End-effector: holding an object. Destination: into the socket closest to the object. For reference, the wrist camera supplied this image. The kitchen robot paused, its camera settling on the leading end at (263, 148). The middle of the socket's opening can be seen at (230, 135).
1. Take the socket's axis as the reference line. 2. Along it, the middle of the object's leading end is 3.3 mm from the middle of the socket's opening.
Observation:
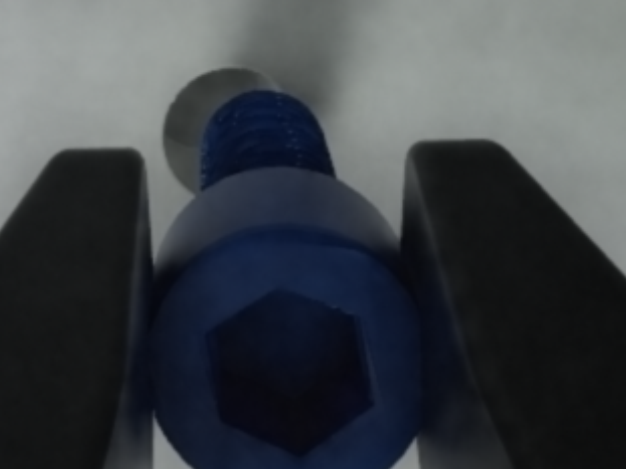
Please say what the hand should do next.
Swing the object's back end 8° right and 4° toward the top of the picture, pivoting on its leading end. Move the object 2 mm left. Then push it straight in.
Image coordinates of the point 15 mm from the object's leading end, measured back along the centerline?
(273, 241)
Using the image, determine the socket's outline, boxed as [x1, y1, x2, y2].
[164, 68, 295, 202]
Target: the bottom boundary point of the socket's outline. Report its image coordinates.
(230, 202)
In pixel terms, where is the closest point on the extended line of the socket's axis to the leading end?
(237, 147)
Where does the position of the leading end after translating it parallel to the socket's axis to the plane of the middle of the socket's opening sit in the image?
(254, 136)
